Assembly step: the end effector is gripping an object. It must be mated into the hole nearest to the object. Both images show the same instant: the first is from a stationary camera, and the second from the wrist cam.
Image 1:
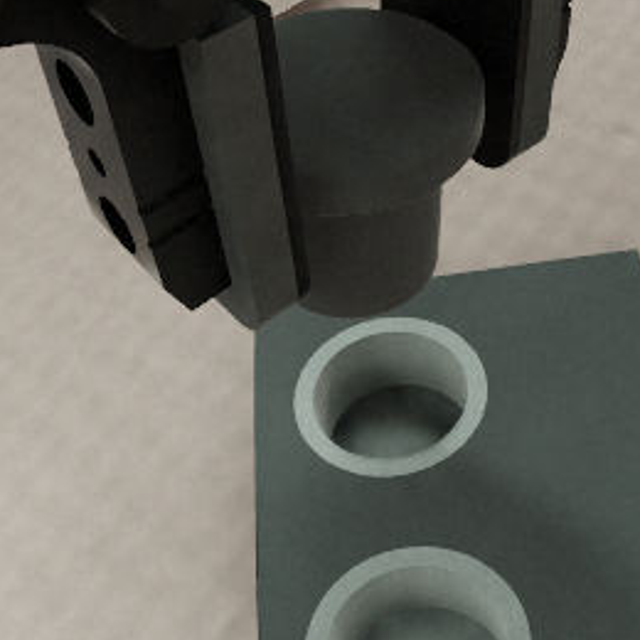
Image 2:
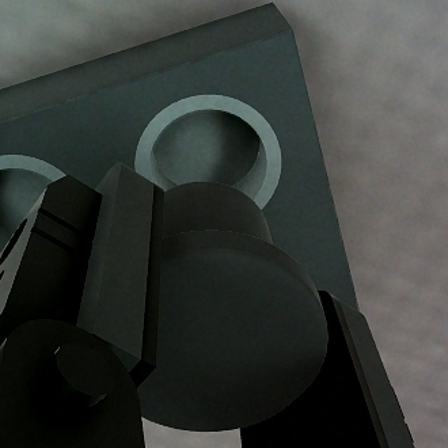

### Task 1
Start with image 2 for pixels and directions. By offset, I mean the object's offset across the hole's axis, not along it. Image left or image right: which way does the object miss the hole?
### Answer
Image left
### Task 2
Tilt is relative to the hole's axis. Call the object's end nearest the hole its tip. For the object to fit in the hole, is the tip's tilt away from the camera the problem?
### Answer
No
